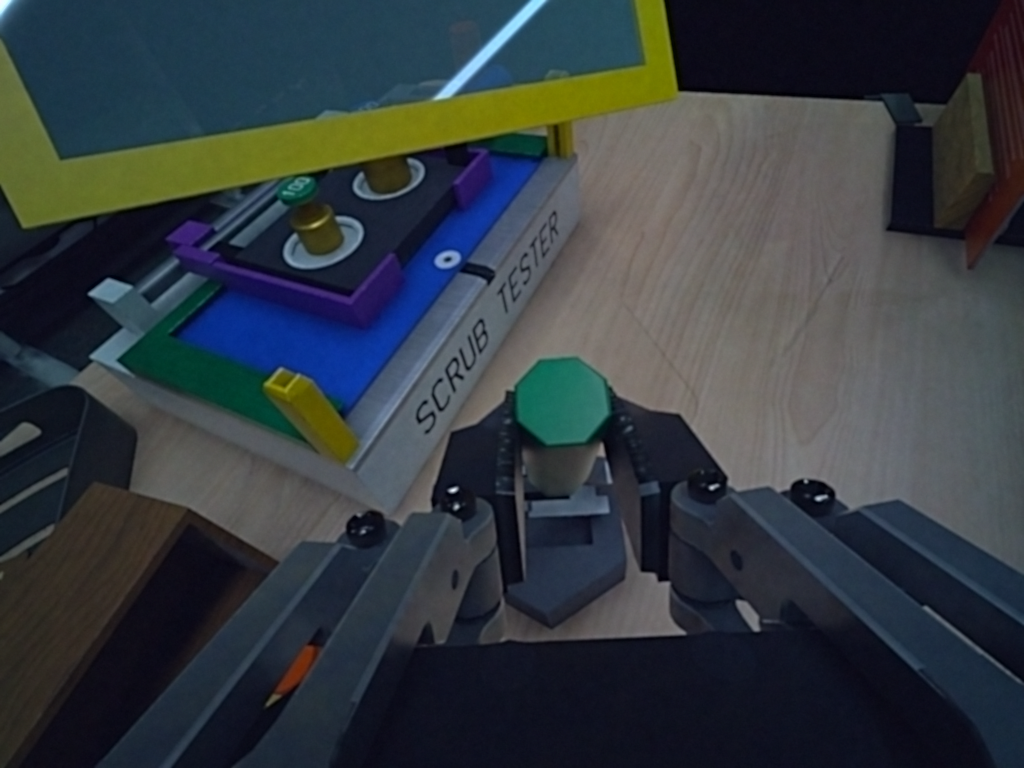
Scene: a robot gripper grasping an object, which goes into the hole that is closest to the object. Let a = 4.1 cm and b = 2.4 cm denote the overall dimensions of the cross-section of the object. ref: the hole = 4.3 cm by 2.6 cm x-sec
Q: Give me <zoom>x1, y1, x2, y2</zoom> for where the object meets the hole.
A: <zoom>300, 250, 780, 730</zoom>
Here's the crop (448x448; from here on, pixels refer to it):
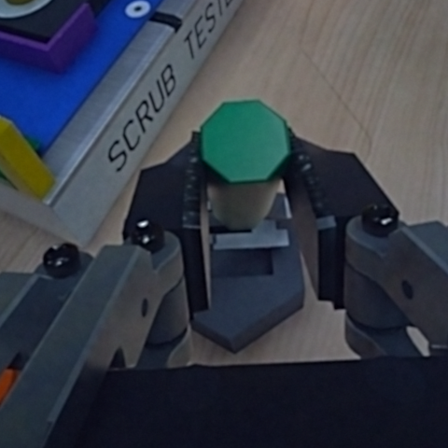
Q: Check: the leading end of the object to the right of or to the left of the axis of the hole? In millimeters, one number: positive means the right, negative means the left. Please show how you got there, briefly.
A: Bottom at (240,222), hole at (225,250)
Gap along the axis ≈ 17.3 mm
Pushed straight in, it lands at (242,237)
Its miss has a component of 19.3 px to the right
Scale that way ≈ 2.08 px/mm
Offset = 19.3 / 2.08 = 9.3 mm
So: 9.3
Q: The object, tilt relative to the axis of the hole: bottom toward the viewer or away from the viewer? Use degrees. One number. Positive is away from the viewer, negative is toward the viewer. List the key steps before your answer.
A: Bottom at (240,222)
50 mm back along its center line: (241,199)
If it were straight, that would be at (229,162)
The difference has a component of 35.2 px toward the viewer
At about 2.39 px/mm, that's 35.2 / 2.39 = 14.7 mm
Its upper end leans asin(14.7 / 50) = 17° that way, so its bottom points away from the viewer
So: 17
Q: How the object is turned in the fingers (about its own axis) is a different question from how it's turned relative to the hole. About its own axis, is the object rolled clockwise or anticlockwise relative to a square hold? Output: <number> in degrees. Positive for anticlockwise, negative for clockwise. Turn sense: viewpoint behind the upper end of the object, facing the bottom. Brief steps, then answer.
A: Across its bottom, its midline runs from (195,224) to (285,219)
Square in the fingers, that would run from (195,225) to (285,218)
So it's rolled about 1° clockwise
So: -1
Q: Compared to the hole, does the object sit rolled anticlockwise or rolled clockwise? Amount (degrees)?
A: 1° anticlockwise
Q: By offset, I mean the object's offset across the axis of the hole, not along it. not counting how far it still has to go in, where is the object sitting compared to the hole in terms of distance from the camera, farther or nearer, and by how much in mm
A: farther, 4.5 mm
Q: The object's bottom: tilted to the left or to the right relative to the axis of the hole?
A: Left
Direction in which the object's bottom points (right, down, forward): [0.07, 0.36, 0.93]
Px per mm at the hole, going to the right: 2.1
